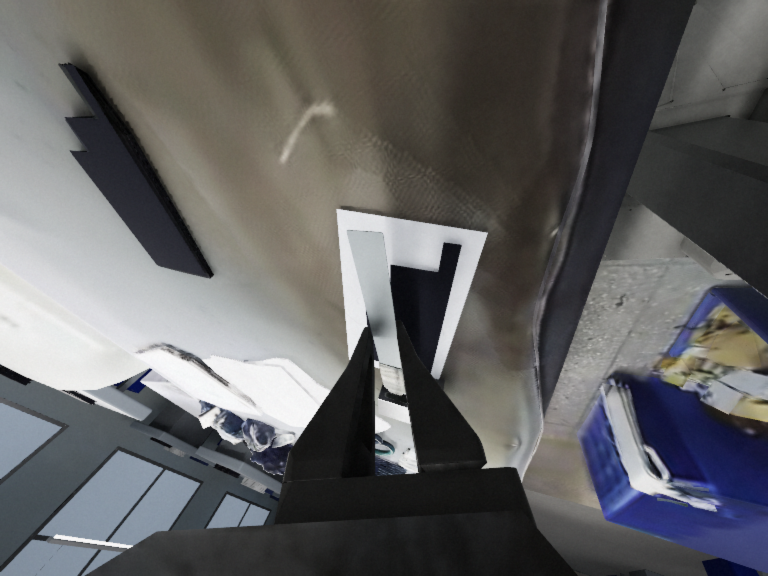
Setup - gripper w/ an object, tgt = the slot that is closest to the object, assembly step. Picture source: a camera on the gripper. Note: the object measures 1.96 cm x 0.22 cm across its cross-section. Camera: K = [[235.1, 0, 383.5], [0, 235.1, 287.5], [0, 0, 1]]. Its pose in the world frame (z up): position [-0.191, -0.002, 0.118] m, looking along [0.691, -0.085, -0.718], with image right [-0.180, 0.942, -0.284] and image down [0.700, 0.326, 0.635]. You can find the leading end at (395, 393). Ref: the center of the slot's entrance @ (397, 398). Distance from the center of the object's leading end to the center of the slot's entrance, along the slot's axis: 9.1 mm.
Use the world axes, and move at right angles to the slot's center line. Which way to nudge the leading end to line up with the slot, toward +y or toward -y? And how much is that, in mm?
+y, 1.9 mm
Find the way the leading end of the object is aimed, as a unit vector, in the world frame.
[0.95, 0.30, -0.03]
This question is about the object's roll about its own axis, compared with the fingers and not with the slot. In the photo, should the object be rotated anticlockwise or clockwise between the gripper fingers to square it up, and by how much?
It should be rotated 23° anticlockwise between the fingers.
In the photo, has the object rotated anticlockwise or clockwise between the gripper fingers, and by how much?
It has rotated 23° clockwise between the fingers.
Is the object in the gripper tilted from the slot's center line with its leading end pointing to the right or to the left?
right
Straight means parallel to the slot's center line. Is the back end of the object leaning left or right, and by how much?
Left, 7°
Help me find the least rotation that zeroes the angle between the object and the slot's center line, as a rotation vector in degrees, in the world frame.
[0, -2, -6]
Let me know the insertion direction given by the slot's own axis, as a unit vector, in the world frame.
[0.98, 0.20, 0.00]
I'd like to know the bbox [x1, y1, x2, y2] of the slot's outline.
[386, 392, 410, 403]
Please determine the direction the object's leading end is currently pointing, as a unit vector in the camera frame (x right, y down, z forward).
[0.12, 0.75, 0.65]
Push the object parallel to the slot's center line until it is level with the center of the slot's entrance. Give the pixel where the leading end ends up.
(395, 397)
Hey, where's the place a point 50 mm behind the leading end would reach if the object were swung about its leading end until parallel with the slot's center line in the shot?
(397, 360)
